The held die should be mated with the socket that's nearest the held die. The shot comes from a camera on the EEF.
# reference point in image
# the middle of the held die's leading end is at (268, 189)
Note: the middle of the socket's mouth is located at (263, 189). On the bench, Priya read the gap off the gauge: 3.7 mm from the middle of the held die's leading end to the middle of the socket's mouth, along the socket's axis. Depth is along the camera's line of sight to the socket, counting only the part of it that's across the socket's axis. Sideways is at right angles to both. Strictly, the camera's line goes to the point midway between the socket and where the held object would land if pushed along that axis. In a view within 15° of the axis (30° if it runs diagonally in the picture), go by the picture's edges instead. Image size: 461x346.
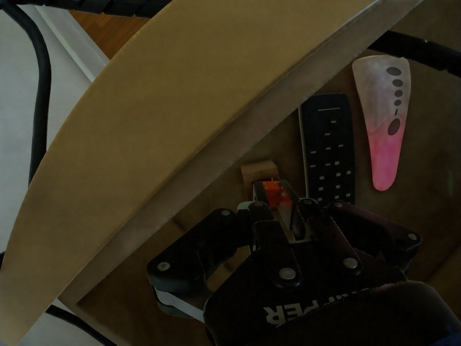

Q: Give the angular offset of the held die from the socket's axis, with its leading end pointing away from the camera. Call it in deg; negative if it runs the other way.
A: -9
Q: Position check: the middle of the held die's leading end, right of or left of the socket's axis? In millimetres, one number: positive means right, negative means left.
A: 3
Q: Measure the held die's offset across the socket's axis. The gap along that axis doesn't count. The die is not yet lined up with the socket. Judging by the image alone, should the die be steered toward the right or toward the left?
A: Toward the left
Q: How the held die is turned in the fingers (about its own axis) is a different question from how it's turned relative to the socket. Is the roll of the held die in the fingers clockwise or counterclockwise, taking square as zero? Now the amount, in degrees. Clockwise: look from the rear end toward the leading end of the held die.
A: 1 deg clockwise
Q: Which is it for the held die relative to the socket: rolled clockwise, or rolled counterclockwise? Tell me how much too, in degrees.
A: 11 deg clockwise
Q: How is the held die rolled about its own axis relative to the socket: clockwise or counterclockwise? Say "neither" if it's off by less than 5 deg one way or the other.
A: clockwise
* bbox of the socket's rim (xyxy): [250, 176, 275, 201]
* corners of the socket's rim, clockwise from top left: (250, 181), (272, 176), (275, 197), (254, 201)
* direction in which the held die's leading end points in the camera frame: [-0.04, -0.41, 0.91]
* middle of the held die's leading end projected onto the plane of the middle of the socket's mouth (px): (267, 187)
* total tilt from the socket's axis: 10 deg
